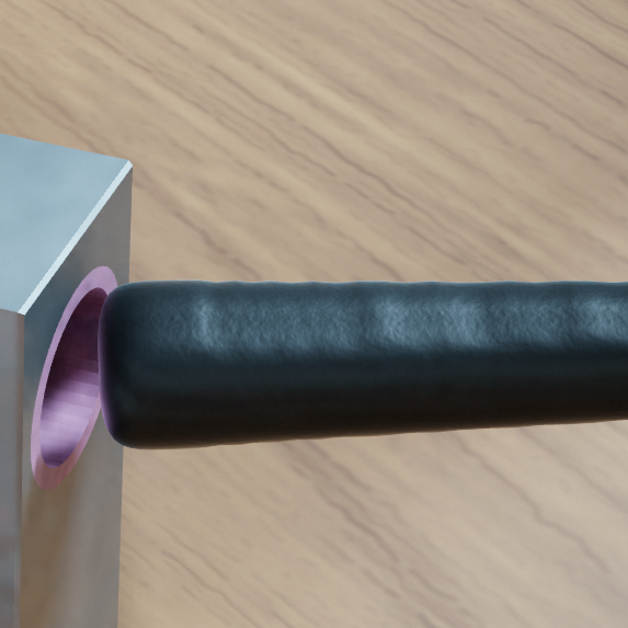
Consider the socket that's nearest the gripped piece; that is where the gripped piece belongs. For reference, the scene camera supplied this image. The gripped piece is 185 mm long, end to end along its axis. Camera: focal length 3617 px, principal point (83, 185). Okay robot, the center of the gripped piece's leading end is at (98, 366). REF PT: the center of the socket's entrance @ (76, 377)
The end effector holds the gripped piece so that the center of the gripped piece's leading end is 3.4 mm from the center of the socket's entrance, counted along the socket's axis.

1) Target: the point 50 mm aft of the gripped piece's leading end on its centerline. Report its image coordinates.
(578, 352)
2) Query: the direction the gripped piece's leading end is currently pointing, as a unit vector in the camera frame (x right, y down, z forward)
[-1.00, 0.03, 0.00]
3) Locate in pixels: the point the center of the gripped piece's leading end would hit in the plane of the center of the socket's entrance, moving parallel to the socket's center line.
(68, 359)
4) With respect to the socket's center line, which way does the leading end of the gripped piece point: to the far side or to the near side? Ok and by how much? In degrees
near side, 16°
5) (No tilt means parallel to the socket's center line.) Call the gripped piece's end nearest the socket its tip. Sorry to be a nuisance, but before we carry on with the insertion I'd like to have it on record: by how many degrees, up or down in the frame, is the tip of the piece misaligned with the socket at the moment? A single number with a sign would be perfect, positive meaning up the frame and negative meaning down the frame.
-15°
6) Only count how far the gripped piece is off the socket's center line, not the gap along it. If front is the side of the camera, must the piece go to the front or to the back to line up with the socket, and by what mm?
To the back, 4.4 mm.
